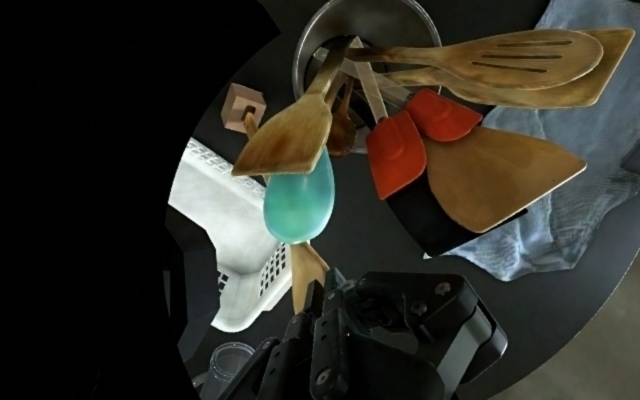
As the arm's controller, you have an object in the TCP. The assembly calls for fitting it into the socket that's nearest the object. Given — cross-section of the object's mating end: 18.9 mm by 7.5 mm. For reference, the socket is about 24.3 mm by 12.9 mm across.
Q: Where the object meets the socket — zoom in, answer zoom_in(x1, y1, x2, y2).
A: zoom_in(200, 70, 300, 170)
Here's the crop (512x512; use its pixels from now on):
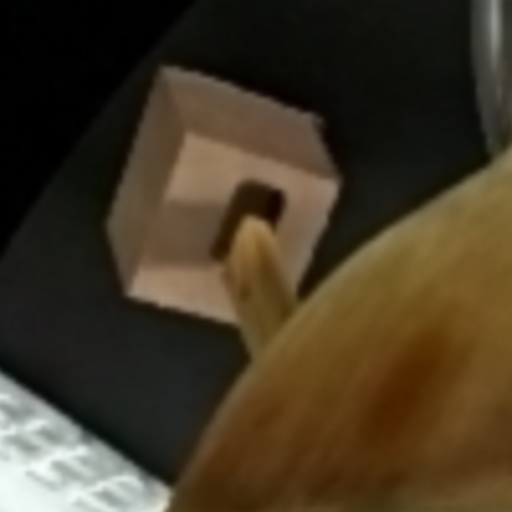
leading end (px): (243, 248)
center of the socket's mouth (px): (248, 227)
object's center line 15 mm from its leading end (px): (255, 281)
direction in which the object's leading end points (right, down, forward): [-0.35, -0.70, 0.62]
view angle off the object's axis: 32.1°
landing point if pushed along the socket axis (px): (239, 239)
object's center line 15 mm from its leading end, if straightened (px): (255, 279)
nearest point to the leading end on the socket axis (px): (251, 235)

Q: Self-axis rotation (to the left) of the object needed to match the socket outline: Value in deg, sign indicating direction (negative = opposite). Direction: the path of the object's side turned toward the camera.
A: -0.8

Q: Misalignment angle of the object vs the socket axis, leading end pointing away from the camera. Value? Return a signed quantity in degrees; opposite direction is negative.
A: -1.2

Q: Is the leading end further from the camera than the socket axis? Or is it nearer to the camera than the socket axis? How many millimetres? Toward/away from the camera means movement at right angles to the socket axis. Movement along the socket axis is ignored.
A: 2.4 mm further

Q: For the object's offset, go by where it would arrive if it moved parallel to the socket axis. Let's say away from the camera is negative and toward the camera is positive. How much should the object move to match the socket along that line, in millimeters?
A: +2.4 mm
